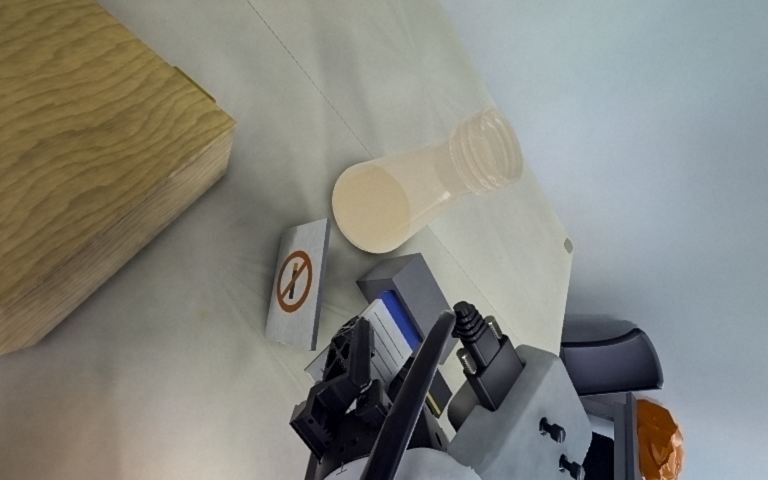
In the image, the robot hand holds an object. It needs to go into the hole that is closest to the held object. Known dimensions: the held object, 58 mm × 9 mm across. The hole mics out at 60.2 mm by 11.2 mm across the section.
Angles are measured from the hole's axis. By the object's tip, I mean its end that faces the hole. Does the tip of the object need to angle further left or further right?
Further right
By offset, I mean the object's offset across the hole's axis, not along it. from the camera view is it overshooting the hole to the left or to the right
to the left
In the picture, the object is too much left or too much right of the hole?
Too much left
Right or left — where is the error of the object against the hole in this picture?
Left
